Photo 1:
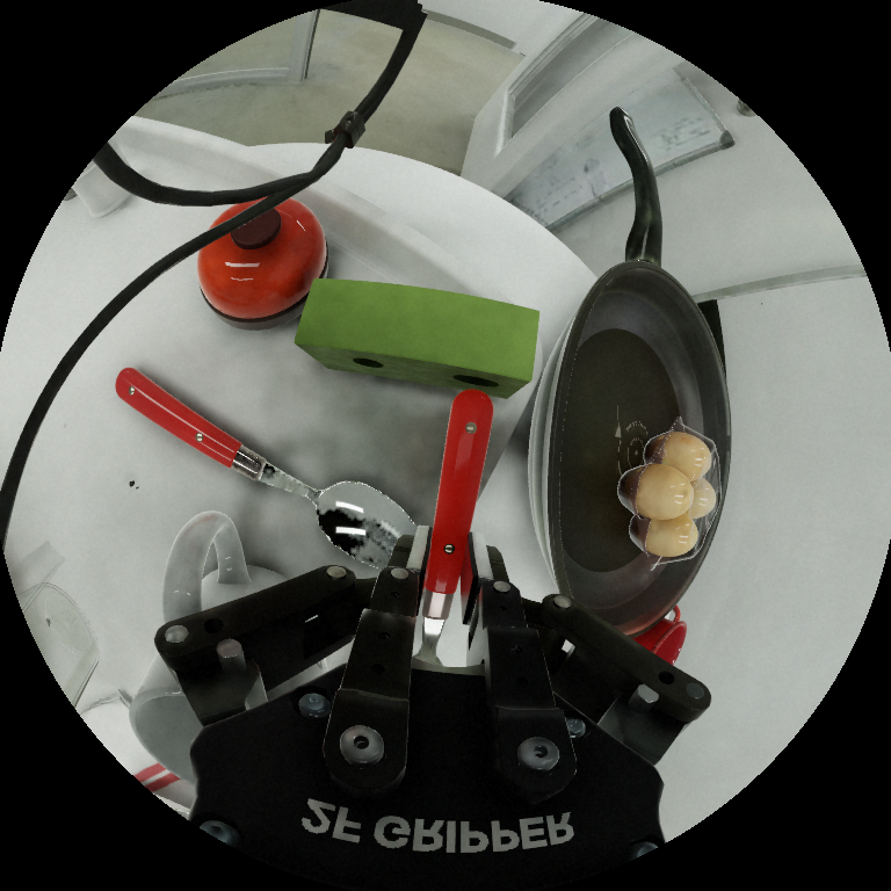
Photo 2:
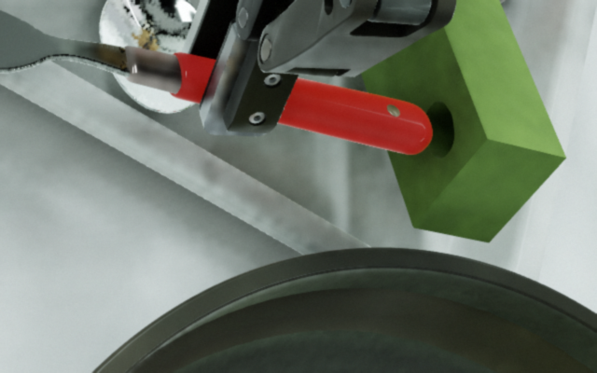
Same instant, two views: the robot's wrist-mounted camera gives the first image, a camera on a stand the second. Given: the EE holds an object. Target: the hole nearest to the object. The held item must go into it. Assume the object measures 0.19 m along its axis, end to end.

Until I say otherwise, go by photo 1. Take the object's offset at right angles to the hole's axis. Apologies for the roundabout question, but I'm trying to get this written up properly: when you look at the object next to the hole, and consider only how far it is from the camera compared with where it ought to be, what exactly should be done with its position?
Move it closer to the camera

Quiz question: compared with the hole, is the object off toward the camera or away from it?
Away from it
